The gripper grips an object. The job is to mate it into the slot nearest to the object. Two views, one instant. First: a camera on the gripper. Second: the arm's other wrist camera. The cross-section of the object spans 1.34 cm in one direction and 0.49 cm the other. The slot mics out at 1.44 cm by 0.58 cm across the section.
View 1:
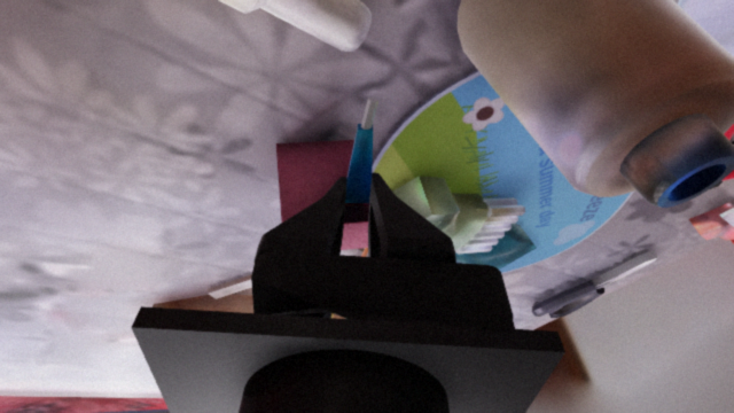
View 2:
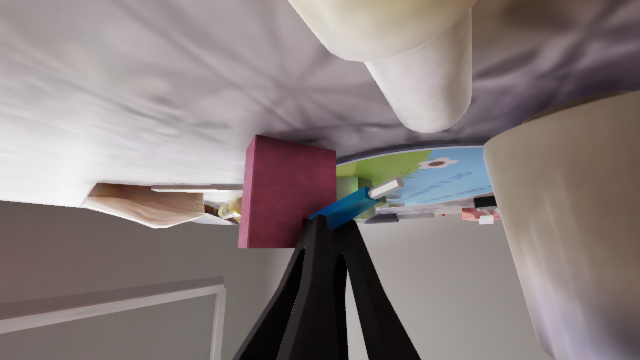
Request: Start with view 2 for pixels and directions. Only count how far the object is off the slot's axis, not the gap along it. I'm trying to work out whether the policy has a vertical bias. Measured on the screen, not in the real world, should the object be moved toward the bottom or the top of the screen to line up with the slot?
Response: Top
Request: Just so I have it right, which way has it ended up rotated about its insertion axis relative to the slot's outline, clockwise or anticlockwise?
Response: Clockwise
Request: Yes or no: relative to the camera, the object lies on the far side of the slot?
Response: Yes
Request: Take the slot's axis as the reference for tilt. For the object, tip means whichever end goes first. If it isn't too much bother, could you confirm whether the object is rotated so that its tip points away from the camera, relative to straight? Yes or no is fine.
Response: No
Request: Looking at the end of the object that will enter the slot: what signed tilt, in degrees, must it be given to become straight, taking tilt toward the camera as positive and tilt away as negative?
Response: -5°
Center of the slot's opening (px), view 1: (351, 201)
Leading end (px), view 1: (356, 201)
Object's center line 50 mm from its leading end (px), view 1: (369, 104)
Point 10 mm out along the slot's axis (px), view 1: (352, 187)
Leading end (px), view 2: (320, 223)
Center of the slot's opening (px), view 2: (315, 221)
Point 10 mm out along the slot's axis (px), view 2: (324, 220)
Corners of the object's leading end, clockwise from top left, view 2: (309, 215), (332, 222), (331, 231), (308, 224)
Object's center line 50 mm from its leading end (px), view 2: (392, 183)
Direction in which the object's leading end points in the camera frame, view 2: [-0.50, 0.42, 0.76]
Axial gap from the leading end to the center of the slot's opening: 0.8 mm
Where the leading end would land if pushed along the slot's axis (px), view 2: (319, 223)
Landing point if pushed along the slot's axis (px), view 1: (356, 202)
